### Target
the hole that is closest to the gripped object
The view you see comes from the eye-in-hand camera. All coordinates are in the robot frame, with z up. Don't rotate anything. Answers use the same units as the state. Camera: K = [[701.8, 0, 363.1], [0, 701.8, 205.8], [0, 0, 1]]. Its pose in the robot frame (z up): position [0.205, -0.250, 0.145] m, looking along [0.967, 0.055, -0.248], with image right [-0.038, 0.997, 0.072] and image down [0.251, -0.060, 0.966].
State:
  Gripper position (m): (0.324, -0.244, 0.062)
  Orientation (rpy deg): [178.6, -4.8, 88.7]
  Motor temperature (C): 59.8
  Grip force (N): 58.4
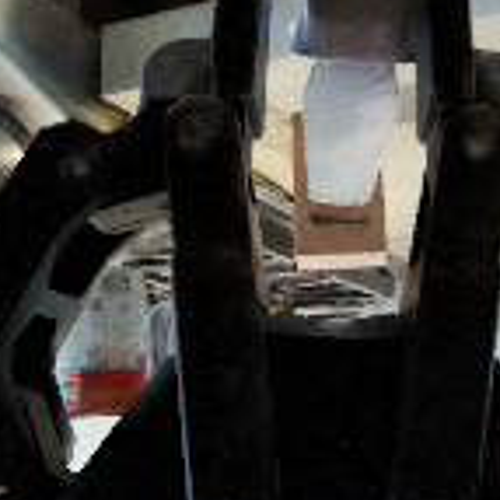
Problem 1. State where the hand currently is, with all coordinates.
(0.324, -0.244, 0.062)
